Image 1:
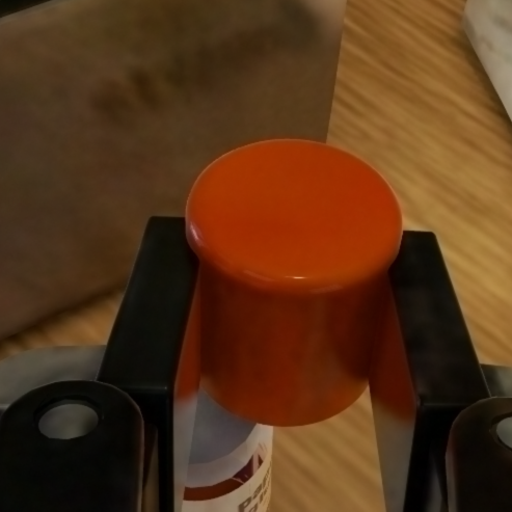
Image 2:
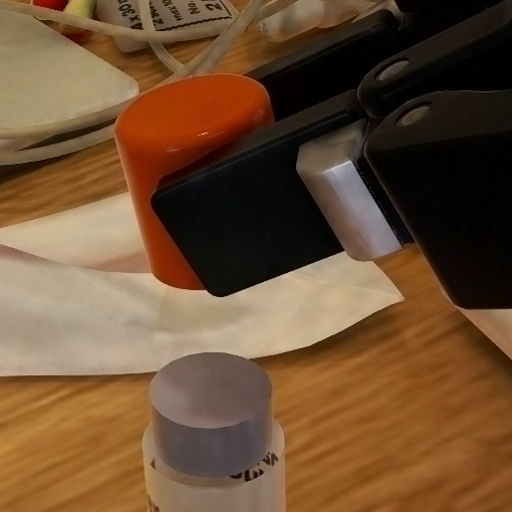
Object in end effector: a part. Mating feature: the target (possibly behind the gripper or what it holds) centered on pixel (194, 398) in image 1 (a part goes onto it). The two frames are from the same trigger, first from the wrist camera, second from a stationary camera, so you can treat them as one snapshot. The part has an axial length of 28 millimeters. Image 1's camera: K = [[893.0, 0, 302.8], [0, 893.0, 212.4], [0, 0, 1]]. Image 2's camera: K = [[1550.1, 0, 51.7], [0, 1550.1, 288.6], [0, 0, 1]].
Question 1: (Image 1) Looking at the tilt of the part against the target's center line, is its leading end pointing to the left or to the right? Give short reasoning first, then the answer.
Leading end at [282, 346]
20 mm back along its center line: [292, 248]
If it were straight, that would be at [287, 272]
The difference has a component of 6.5 px to the right
At about 8.07 px/mm, that's 6.5 / 8.07 = 0.8 mm
Its top leans asin(0.8 / 20) = 2° that way, so its leading end points to the left
Answer: left
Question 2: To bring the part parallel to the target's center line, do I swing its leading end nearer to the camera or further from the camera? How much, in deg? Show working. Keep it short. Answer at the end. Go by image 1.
Leading end at [282, 346]
20 mm back along its center line: [292, 248]
If it were straight, that would be at [287, 272]
The difference has a component of 24.6 px further from the camera
At about 6.88 px/mm, that's 24.6 / 6.88 = 3.6 mm
Its top leans asin(3.6 / 20) = 10° that way, so its leading end points nearer to the camera
Answer: 10 degrees further
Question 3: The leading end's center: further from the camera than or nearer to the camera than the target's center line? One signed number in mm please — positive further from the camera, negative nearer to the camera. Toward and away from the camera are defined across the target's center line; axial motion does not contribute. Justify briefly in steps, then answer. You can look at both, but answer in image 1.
Image 1: leading end at [282, 346], target at [194, 398]
Image 2: leading end at [224, 250], target at [209, 388]
Let g be the gap along the axis, d the offset away from image 1's camera, and s the offset to the right in image 1
s ≈ 13.3 mm
In image 1 it looks 5.3 mm out along the axis: 0.4 g + 0.91 d - 0.1 s = 5.3
In image 2 it looks 23.8 mm out along the axis: 0.79 g + 0.1 d + 0.61 s = 23.8
Solving: g = 20.1 mm, d = -1.5 mm
Answer: -1.5
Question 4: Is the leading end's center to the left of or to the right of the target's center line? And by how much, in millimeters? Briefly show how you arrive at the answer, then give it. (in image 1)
Leading end at [282, 346], target at [194, 398]
Gap along the axis ≈ 20.1 mm
Pushed straight on, it lands at [279, 403]
Its miss has a component of 83.9 px to the right
Scale that way ≈ 6.31 px/mm
Offset = 83.9 / 6.31 = 13.3 mm
Answer: 13.3 mm right
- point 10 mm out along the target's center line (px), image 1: [191, 371]
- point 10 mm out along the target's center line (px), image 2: [207, 342]
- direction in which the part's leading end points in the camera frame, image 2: [0.26, 0.84, 0.48]
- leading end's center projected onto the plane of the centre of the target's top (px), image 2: [228, 343]
